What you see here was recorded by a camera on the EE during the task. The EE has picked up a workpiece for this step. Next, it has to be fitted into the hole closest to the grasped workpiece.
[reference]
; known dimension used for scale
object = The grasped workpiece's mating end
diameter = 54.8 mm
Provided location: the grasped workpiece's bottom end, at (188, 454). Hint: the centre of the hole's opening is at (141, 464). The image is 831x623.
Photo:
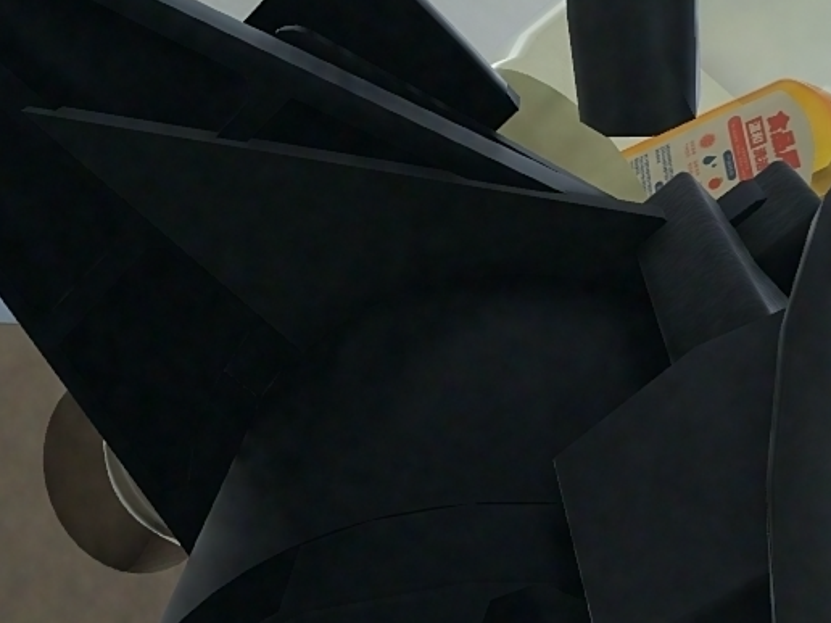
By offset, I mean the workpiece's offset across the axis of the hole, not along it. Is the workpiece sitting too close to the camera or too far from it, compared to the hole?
Too far
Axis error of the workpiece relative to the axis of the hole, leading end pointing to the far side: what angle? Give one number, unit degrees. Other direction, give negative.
10
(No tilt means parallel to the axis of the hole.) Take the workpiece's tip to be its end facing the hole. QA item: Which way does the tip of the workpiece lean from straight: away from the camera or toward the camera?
The tip leans 10° away from the camera.
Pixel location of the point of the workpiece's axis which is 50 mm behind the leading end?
(290, 387)
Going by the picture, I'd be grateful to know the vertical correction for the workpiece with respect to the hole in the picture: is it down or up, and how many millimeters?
Up, 2 mm
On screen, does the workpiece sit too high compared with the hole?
No
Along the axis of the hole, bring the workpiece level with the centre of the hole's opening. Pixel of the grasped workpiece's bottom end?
(155, 467)
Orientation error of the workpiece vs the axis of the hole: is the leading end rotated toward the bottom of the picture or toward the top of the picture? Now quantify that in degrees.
Down, 7°
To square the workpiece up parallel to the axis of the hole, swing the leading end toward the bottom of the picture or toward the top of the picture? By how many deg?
Up, 7°
